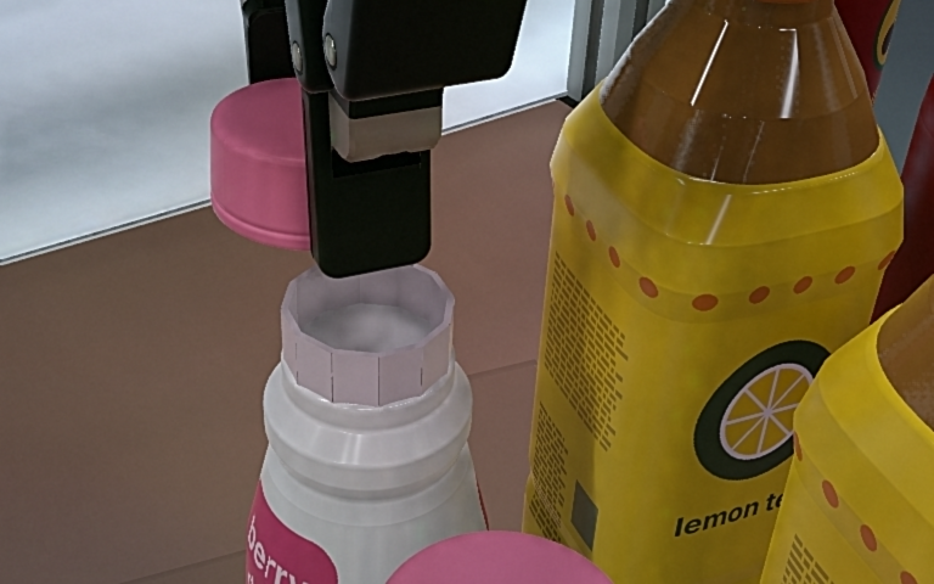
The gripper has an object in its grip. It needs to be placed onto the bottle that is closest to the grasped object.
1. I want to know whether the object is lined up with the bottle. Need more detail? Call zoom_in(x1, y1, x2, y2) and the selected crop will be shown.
zoom_in(90, 0, 620, 530)
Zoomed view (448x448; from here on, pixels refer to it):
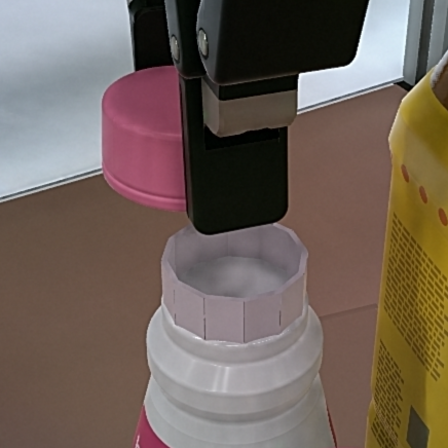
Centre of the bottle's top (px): (235, 255)
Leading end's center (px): (187, 171)
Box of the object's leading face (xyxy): [102, 133, 271, 214]
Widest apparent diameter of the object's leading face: 169 px
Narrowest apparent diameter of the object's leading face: 81 px
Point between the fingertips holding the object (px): (207, 180)
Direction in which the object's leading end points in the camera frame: [-0.08, 0.84, 0.53]
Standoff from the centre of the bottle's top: 12.7 mm
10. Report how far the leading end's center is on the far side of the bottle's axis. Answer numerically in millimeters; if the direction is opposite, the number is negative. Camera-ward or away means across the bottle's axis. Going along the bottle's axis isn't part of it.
16.5
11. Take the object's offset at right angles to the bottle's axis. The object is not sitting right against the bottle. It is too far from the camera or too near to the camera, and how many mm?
Too far from the camera, by 16.5 mm.
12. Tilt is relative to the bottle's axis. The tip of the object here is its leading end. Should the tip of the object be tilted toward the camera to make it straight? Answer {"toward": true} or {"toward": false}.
{"toward": false}
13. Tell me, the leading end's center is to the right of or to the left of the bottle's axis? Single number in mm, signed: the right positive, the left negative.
-10.7
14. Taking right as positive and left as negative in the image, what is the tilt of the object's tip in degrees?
-2°
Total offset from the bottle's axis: 19.7 mm
